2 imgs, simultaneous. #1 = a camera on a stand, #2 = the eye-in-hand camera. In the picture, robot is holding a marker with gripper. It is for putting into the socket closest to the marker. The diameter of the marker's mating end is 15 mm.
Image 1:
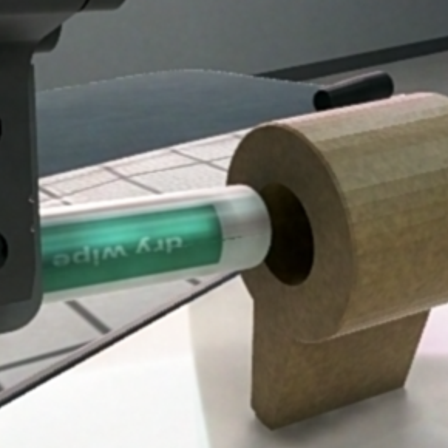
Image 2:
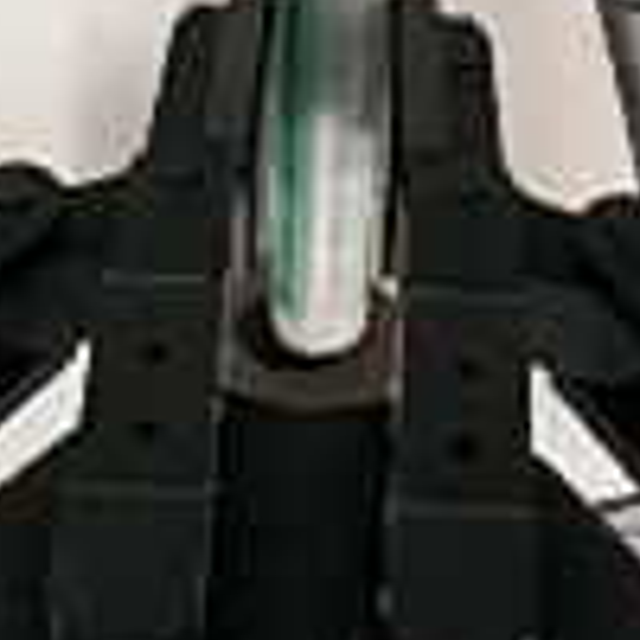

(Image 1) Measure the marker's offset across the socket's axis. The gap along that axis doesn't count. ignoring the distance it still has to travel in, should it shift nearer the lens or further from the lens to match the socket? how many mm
nearer the lens, 2.6 mm

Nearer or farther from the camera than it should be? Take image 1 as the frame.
farther

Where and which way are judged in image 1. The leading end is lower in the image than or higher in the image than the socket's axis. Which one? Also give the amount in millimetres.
Higher, 2.9 mm

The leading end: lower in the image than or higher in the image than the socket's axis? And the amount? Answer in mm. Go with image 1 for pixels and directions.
Higher, 2.9 mm

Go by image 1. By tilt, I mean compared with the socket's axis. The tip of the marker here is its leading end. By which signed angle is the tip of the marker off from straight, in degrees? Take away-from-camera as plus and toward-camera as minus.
+7°

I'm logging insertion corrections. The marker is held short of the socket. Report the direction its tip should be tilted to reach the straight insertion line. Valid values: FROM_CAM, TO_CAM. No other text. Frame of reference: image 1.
TO_CAM

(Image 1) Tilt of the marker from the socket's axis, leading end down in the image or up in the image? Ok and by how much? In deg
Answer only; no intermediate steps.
Down, 4 degrees

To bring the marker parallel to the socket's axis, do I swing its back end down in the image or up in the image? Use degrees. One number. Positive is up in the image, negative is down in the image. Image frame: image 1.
-4
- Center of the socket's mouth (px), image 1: (282, 234)
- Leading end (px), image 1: (248, 225)
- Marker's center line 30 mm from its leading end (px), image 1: (101, 248)
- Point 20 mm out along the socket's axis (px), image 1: (183, 259)
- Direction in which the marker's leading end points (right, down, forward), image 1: [0.89, -0.13, 0.44]
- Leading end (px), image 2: (317, 321)
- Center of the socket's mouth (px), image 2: (293, 331)
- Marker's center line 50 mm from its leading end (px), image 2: (329, 91)
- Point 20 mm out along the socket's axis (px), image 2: (307, 242)
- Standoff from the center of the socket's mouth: 4.7 mm
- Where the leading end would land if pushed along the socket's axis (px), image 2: (314, 341)
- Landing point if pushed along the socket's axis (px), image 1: (270, 220)
